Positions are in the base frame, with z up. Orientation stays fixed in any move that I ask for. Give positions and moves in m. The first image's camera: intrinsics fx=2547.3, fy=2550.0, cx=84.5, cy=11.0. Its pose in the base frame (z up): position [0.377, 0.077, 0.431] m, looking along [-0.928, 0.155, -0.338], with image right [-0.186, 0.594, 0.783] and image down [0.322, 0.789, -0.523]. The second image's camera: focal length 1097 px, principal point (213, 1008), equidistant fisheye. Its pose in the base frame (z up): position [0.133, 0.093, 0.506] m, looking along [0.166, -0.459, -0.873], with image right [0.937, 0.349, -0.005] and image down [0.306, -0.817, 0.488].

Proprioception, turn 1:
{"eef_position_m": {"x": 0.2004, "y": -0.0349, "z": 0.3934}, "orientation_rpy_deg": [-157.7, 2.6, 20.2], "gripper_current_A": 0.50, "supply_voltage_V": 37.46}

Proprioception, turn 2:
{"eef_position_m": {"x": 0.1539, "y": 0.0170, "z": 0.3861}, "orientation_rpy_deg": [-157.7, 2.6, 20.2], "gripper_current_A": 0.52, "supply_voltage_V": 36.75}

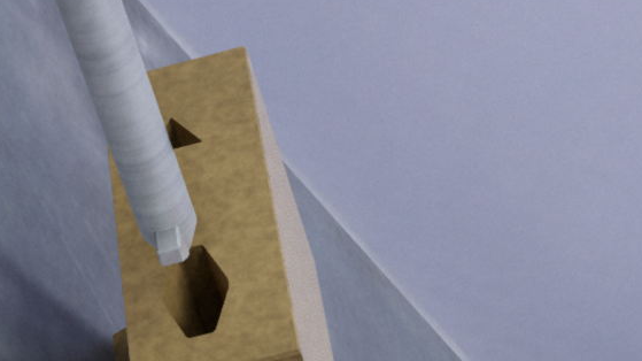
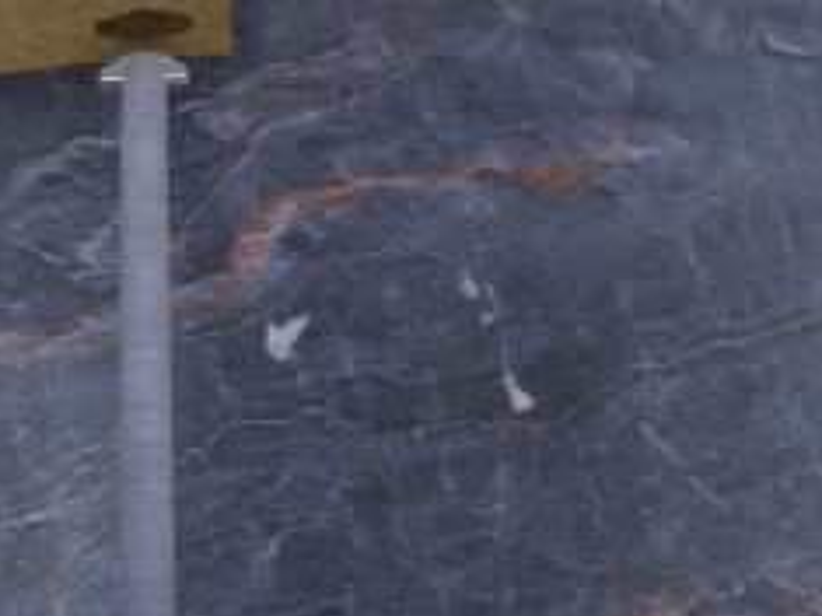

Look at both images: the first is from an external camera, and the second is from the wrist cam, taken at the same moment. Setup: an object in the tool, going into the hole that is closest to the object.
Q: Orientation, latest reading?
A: [-157.7, 2.6, 20.2]

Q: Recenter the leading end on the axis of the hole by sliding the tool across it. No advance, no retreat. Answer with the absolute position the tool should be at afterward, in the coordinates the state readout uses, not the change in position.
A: {"x": 0.1540, "y": 0.0172, "z": 0.3864}

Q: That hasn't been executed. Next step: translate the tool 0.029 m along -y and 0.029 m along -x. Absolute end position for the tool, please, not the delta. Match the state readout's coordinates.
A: {"x": 0.1249, "y": -0.0120, "z": 0.3861}
